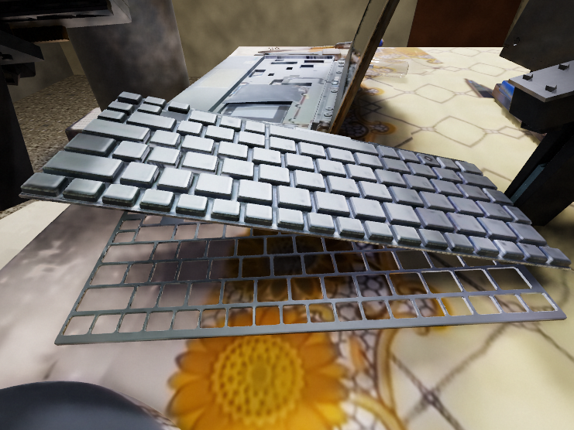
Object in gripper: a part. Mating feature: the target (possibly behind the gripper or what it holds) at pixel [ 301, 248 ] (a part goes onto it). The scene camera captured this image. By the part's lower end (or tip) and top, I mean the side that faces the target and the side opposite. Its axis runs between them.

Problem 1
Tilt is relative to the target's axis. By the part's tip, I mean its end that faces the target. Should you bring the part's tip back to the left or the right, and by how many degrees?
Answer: The right, 14°

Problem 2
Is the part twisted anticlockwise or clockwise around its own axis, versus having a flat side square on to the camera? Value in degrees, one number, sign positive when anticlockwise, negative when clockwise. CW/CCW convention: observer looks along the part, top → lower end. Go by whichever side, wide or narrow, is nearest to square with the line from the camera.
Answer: 19

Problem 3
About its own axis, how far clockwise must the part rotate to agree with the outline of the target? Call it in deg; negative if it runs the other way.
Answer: 0

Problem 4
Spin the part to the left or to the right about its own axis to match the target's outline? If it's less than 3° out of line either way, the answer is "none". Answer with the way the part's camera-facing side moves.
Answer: none

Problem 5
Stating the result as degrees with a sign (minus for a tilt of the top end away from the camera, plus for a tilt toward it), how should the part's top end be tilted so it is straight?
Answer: +2°

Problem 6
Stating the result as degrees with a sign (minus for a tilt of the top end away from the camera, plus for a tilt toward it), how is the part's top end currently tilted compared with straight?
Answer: -2°

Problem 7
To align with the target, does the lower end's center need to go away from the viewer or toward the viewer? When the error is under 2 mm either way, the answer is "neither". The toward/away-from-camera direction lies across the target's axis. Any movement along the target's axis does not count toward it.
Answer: toward

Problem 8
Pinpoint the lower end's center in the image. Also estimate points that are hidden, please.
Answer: (320, 172)

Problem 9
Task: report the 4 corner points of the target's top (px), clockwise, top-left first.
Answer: (127, 203), (459, 187), (571, 319), (50, 345)

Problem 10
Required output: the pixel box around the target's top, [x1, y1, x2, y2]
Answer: [50, 187, 571, 345]

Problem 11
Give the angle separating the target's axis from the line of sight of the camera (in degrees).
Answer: 42

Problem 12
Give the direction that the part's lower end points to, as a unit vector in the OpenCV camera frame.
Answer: [-0.21, 0.73, 0.65]

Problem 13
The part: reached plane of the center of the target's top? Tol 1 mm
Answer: no

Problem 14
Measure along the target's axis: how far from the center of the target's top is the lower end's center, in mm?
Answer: 45 mm

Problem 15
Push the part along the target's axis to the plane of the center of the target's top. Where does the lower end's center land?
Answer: (316, 227)
